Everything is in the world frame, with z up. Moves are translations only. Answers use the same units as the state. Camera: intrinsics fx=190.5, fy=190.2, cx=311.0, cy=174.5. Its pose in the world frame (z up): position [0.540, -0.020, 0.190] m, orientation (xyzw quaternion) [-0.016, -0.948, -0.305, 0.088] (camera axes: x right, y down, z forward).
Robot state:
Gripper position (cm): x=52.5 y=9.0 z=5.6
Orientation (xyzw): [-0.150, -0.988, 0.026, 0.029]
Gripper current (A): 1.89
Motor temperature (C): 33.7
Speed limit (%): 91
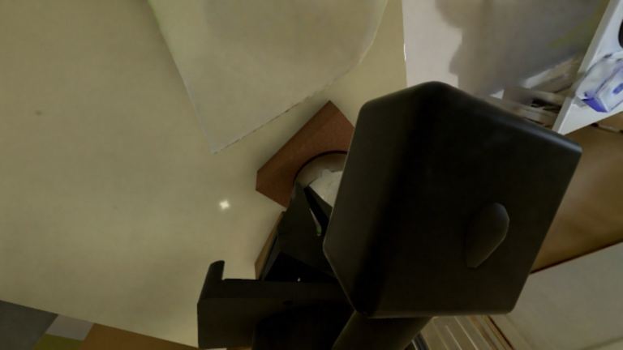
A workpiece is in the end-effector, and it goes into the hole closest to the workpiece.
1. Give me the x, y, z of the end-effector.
x=52.5 y=9.0 z=5.6

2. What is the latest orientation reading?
[-0.150, -0.988, 0.026, 0.029]
